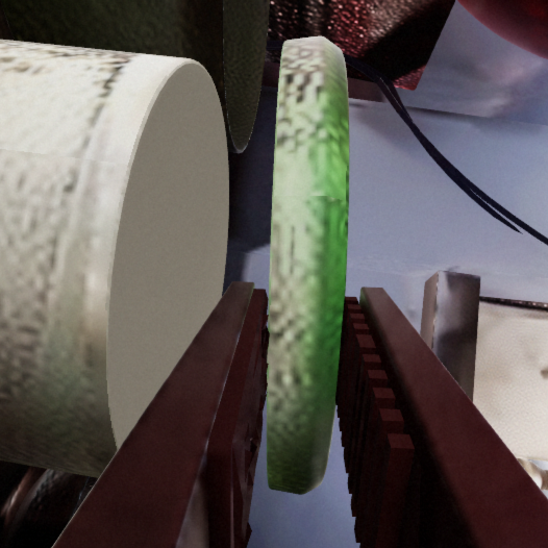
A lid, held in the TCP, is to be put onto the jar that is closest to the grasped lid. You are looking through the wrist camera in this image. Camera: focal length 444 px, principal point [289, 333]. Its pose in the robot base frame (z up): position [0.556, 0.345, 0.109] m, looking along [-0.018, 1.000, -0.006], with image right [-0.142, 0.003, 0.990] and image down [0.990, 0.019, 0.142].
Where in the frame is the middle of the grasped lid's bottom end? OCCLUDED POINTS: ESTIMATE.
[278, 278]

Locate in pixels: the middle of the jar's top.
[191, 284]

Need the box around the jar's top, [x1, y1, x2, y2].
[105, 59, 229, 485]

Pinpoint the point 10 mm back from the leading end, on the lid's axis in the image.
[312, 279]

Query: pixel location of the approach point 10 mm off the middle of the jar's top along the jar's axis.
[225, 288]

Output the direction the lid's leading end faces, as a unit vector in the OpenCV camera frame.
[-1.00, -0.04, 0.00]

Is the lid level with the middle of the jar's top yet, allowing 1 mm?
no

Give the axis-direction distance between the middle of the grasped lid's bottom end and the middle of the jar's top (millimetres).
25 mm

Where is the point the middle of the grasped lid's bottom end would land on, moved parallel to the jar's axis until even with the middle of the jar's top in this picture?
[197, 266]

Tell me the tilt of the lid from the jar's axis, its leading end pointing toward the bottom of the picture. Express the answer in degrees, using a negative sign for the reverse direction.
6

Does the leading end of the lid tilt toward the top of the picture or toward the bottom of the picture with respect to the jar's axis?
down

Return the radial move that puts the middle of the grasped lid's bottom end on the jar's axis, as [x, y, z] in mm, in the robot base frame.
[5.8, -4.2, 0.0]

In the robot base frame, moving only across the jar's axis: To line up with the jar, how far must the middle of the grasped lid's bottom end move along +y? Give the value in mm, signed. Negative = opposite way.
-4

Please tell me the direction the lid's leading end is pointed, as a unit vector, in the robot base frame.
[0.10, -0.01, -0.99]

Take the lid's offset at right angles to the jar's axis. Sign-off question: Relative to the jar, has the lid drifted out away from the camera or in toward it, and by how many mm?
Out away from the camera, 5 mm

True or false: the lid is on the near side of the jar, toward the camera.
False

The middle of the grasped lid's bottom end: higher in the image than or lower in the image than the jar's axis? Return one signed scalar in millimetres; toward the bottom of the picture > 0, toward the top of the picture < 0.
-5

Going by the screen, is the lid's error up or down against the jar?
The error is up on the screen.

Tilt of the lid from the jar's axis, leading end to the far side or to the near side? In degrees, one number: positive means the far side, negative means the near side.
-1

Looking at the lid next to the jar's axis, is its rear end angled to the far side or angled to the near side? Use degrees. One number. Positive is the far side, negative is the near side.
1

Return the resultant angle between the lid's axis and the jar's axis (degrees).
6 degrees
